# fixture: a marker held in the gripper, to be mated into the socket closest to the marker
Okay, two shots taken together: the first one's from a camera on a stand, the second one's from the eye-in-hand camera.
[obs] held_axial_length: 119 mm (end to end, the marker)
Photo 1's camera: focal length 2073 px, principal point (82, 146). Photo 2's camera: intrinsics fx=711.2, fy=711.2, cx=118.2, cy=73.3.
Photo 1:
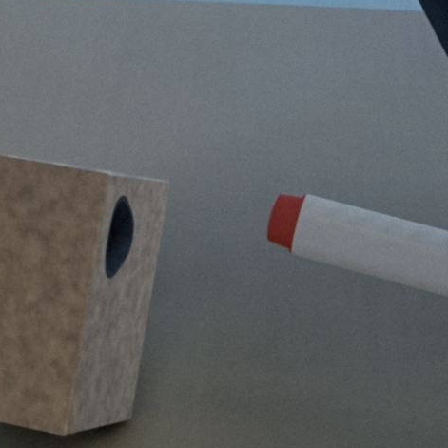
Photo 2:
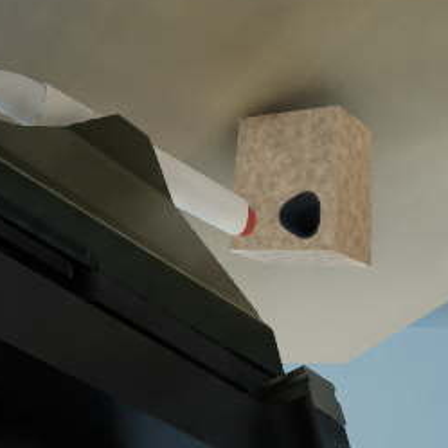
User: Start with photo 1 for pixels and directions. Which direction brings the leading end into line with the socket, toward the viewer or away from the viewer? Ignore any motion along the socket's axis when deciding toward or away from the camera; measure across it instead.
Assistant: Toward
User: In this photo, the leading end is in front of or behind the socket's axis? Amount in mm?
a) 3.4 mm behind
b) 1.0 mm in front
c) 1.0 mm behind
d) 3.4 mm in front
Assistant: a
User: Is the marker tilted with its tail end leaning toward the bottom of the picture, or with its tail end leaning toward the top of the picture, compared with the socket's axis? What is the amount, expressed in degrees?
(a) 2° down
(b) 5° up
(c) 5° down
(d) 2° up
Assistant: c
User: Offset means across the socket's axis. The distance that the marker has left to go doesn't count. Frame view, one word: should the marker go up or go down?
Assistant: down
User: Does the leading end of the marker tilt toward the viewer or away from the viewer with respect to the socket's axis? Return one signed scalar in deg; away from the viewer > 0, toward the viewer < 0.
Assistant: -3
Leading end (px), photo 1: (272, 216)
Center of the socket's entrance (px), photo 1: (119, 237)
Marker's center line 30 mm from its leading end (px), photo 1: (416, 255)
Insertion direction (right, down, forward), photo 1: [-0.93, -0.16, 0.33]
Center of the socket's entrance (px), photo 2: (300, 214)
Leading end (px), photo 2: (244, 222)
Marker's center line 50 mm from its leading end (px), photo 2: (145, 167)
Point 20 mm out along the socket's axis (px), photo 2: (272, 201)
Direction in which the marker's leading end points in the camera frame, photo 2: [0.67, 0.44, 0.59]
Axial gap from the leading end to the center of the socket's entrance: 30.3 mm
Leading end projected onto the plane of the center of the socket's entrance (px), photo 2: (290, 241)
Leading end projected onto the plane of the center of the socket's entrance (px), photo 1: (132, 192)
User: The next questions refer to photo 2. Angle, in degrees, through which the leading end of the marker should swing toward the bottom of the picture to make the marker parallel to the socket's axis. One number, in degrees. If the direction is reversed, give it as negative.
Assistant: -4
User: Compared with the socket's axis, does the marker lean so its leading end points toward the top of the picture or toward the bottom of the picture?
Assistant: Down
